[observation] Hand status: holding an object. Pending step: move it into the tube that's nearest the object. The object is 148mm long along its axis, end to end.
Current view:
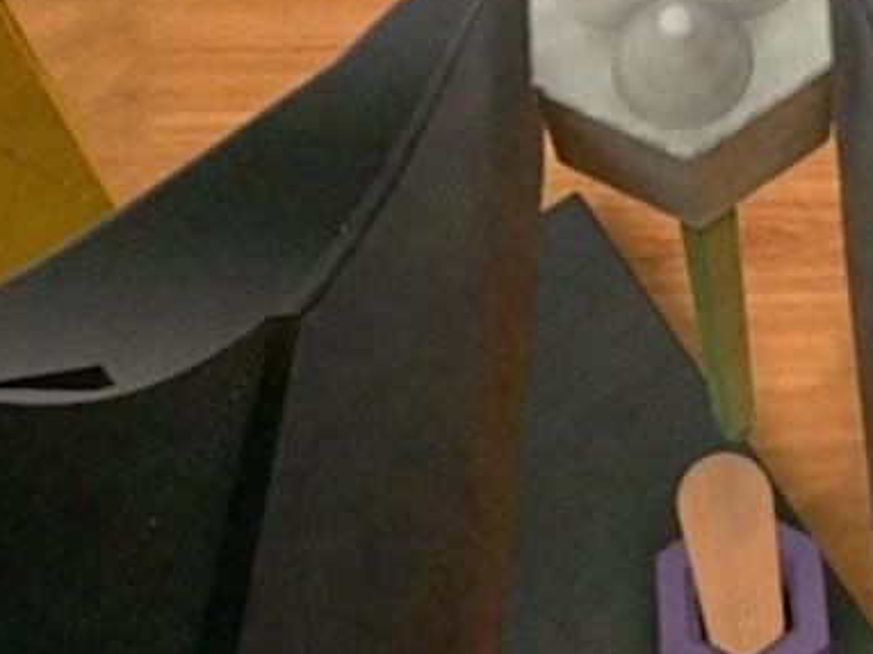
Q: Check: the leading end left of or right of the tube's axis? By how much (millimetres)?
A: Right, 3 mm
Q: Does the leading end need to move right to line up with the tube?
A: No
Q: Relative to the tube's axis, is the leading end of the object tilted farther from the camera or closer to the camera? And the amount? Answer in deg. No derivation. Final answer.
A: Farther, 7°
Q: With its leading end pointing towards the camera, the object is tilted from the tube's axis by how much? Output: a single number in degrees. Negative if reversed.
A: -7
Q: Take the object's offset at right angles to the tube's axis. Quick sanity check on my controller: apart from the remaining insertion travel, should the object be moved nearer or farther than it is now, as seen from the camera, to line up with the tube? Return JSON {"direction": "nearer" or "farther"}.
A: {"direction": "nearer"}
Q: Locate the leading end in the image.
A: (735, 424)
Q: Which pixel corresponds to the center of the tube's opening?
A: (724, 500)
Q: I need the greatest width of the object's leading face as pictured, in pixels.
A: 36 px
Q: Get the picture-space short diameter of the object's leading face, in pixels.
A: 34 px
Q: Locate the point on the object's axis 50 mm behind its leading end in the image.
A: (723, 330)
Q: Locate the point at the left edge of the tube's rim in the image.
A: (685, 507)
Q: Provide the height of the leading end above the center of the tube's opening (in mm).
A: 24 mm
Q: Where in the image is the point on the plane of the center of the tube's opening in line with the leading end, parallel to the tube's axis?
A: (743, 481)
